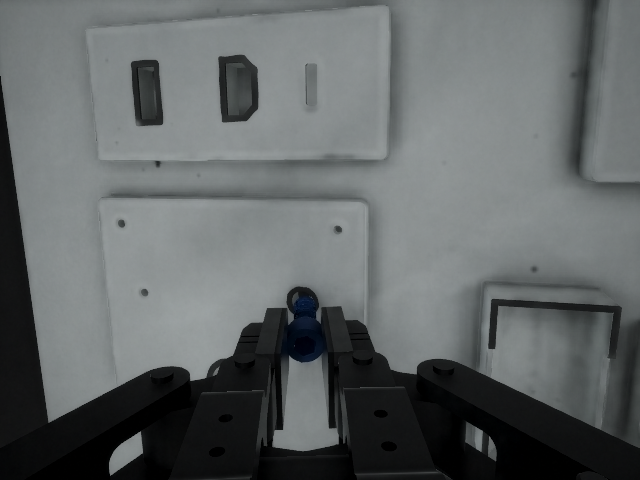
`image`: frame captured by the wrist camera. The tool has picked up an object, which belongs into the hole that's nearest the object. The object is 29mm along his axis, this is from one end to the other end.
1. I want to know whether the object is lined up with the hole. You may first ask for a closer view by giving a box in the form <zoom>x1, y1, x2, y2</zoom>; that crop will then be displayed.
<zoom>230, 250, 330, 350</zoom>
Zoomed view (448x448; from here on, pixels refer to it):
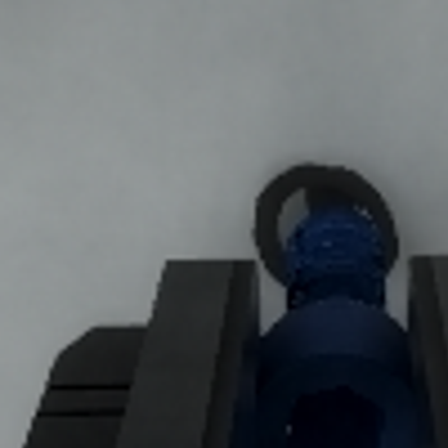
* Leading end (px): (335, 247)
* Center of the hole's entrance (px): (324, 234)
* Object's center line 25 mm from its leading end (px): (335, 405)
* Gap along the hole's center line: 3.9 mm
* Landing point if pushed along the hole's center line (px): (346, 233)
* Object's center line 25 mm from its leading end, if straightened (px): (249, 360)
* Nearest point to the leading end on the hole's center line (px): (312, 248)

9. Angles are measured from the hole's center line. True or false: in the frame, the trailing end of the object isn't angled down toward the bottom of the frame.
False

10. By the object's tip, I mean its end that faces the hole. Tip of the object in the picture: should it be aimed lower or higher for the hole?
lower

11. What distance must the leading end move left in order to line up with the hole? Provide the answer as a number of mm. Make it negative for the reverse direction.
+2.0

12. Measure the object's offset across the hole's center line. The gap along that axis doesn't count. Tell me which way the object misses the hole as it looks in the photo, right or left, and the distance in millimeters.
Right, 2.0 millimeters
